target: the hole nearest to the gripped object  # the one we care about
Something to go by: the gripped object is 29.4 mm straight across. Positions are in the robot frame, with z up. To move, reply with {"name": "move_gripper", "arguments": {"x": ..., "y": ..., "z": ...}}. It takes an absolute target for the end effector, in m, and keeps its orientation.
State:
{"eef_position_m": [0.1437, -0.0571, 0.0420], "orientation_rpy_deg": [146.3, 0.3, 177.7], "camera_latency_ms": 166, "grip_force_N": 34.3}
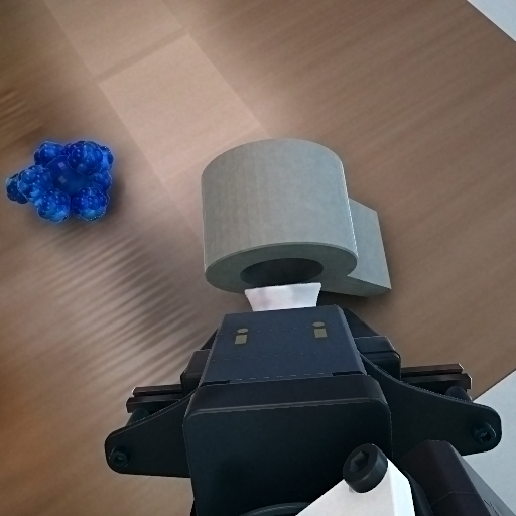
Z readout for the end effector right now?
0.0420 m

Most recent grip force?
34.3 N
